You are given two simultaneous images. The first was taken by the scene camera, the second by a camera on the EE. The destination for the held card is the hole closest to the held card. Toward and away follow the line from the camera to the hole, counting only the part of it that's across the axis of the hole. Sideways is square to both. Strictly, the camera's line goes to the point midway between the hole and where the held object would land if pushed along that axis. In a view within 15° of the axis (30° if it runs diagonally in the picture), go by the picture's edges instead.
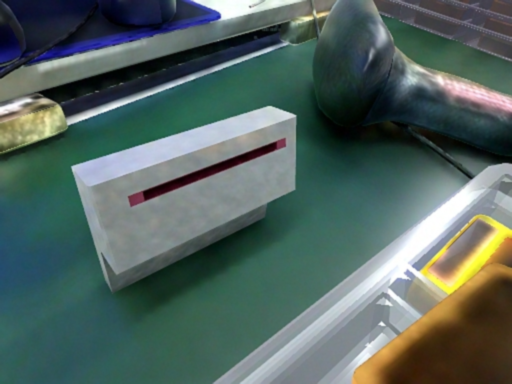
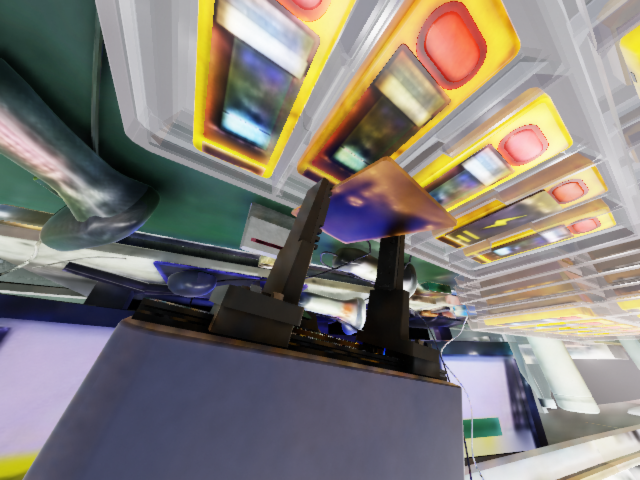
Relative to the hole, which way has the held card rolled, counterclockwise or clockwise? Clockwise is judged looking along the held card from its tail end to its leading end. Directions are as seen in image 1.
clockwise
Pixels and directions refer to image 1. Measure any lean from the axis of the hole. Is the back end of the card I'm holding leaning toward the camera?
Yes.
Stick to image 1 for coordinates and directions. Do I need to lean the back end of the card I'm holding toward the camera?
No.
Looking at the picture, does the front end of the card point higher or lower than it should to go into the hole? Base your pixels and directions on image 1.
lower
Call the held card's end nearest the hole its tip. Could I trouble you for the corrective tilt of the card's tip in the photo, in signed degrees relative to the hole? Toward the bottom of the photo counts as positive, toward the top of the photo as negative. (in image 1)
-3.8°
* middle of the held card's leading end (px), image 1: (433, 310)
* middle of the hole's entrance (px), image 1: (217, 168)
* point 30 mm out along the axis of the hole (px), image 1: (271, 202)
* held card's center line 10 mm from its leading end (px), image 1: (485, 339)
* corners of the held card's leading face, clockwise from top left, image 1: (348, 374), (492, 260), (490, 267), (347, 383)
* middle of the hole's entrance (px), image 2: (279, 247)
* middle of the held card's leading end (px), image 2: (320, 228)
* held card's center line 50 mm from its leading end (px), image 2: (365, 214)
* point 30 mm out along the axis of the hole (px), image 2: (291, 242)
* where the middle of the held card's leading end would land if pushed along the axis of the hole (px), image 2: (280, 247)
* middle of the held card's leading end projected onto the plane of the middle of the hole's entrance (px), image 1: (217, 170)
